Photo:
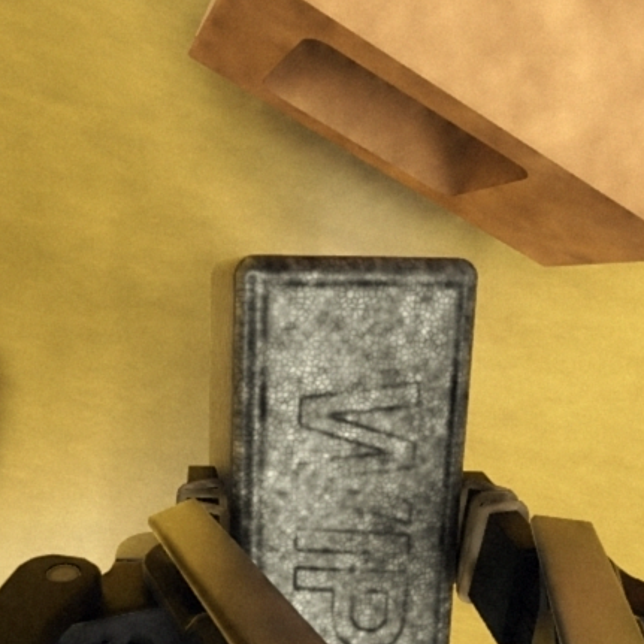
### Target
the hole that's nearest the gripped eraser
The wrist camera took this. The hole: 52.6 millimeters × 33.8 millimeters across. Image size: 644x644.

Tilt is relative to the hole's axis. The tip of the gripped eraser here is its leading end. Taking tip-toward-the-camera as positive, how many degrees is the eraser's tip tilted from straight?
9.5 degrees
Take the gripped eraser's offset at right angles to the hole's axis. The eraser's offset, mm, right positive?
1.8 mm
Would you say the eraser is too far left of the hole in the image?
No
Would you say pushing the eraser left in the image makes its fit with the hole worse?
No
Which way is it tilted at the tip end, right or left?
left
